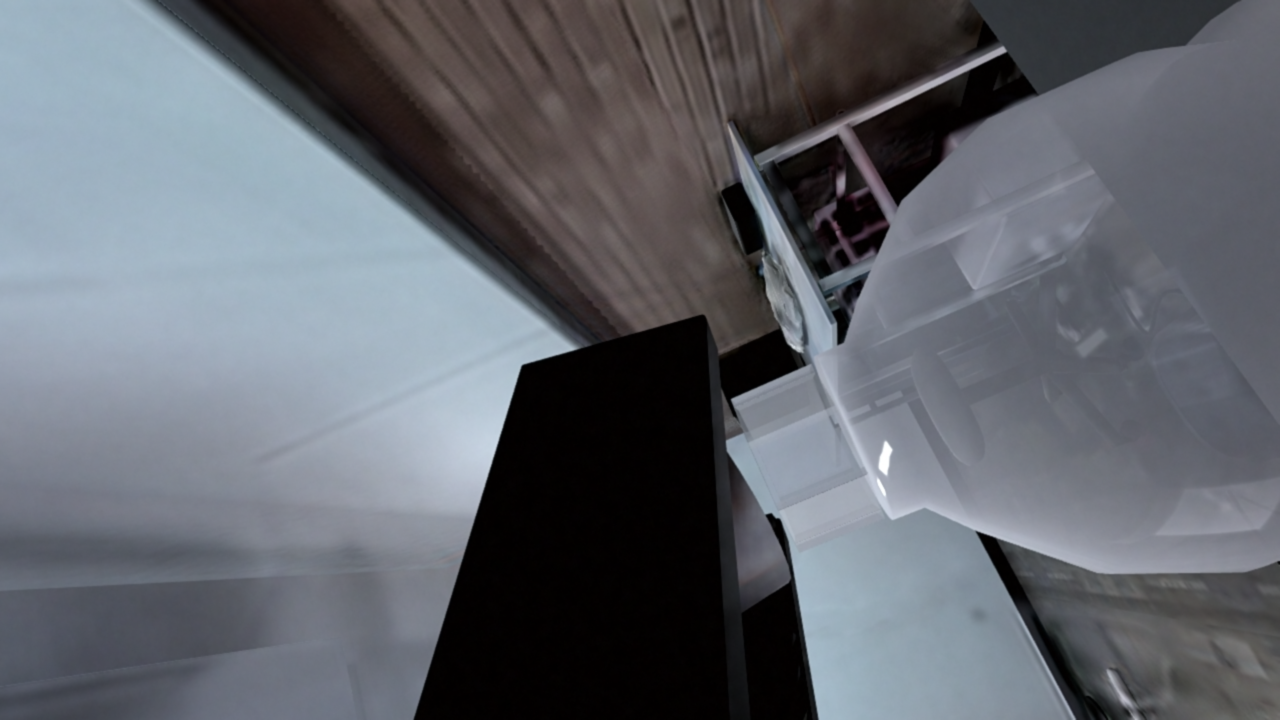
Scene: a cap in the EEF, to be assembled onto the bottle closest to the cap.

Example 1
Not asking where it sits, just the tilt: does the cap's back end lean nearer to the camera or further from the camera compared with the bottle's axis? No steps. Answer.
nearer
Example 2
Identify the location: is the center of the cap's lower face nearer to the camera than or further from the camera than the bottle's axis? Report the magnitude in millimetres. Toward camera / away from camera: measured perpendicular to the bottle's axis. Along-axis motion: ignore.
Unclear from this view: somewhere between 17.0 mm nearer and 1.0 mm nearer. A closer look or another angle would help.
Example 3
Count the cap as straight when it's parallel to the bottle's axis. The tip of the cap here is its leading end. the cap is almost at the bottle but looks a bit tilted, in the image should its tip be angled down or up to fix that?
its tip should be angled down.
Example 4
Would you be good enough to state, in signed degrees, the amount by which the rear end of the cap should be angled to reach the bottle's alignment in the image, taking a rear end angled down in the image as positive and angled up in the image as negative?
-8°
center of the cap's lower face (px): (730, 488)
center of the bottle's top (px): (765, 472)
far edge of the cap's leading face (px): (720, 495)
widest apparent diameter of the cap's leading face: 215 px
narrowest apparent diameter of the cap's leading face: 30 px
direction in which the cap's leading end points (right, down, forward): [0.87, -0.48, 0.12]
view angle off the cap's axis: 82°
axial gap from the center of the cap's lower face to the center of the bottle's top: 5.5 mm
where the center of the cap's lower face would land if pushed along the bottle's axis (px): (764, 473)
